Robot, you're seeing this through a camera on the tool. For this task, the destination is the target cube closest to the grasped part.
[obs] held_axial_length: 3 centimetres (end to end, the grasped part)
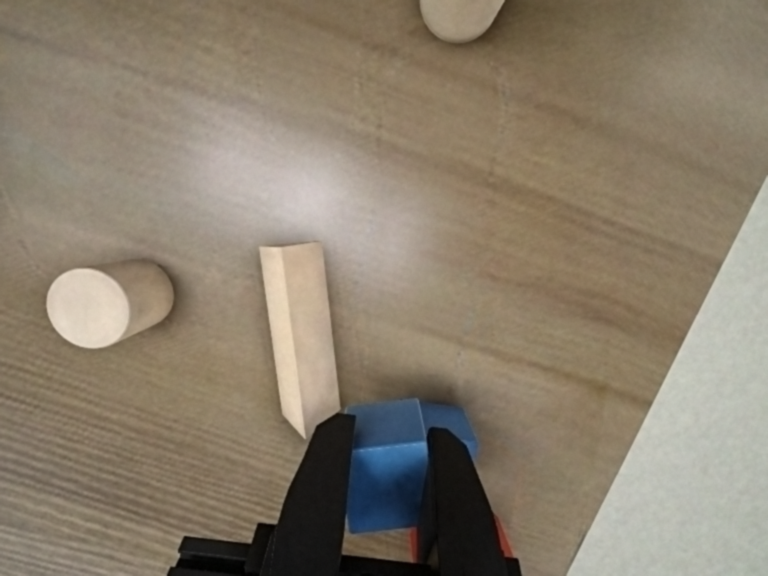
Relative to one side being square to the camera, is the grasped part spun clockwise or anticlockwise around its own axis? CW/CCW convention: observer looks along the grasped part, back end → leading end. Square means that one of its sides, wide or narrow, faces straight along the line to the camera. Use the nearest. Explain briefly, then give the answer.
Across its leading end, its midline runs from (350, 440) to (422, 432)
Square to the camera, that would run from (350, 437) to (422, 436)
So it's rolled about 6° anticlockwise
=> Anticlockwise
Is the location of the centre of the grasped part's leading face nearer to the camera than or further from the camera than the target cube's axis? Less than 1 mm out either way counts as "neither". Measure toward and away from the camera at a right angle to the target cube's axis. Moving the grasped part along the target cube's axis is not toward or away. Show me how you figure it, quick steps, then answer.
Leading end at (386, 436), target cube at (434, 472)
Gap along the axis ≈ 0.8 mm
Pushed straight on, it lands at (386, 435)
Its miss has a component of 43.1 px nearer to the camera
Scale that way ≈ 2.4 px/mm
Offset = 43.1 / 2.4 = 18.0 mm
=> Nearer
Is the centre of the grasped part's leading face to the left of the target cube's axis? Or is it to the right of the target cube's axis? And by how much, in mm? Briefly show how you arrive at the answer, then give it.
Leading end at (386, 436), target cube at (434, 472)
Gap along the axis ≈ 0.8 mm
Pushed straight on, it lands at (386, 435)
Its miss has a component of 42.9 px to the left
Scale that way ≈ 2.63 px/mm
Offset = 42.9 / 2.63 = 16.3 mm
=> Left, 16.3 mm
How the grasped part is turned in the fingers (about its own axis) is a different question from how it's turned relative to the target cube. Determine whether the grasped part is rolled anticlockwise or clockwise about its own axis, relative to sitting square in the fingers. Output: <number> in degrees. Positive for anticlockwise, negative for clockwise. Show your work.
Across its leading end, its midline runs from (350, 440) to (422, 432)
Square in the fingers, that would run from (350, 432) to (422, 440)
So it's rolled about 14° anticlockwise
=> 14
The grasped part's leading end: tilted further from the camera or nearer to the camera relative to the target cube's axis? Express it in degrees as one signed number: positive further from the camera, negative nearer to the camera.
0
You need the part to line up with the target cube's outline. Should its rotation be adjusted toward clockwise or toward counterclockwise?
It should be adjusted toward clockwise.
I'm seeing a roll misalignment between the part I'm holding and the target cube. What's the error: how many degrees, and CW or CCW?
16° CCW
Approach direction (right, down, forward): [-0.01, -0.17, 0.98]
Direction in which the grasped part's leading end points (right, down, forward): [0.00, -0.17, 0.99]
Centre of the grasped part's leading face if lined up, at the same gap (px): (434, 474)
